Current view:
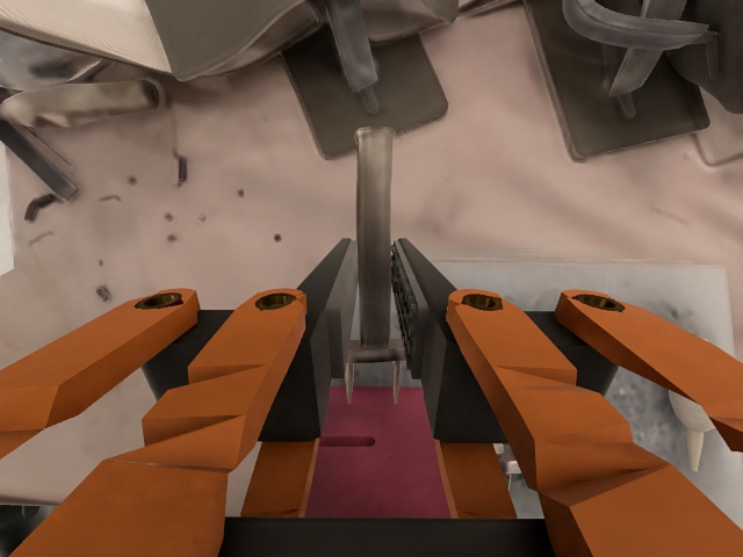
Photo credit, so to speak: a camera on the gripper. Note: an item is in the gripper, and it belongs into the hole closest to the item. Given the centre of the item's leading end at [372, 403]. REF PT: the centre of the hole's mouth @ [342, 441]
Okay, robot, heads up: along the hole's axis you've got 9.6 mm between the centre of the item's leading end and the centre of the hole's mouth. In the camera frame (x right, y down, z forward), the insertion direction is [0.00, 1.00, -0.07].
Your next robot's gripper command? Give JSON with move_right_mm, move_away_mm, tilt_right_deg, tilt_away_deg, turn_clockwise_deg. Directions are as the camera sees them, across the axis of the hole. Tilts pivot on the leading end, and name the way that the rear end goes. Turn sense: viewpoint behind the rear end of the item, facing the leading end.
{"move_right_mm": -14.6, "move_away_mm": -16.0, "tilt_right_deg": 1, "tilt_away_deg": 15, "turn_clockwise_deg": 0}
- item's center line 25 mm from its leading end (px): [372, 359]
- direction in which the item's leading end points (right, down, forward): [0.00, 0.98, 0.19]
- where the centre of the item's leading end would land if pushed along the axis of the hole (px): [372, 421]
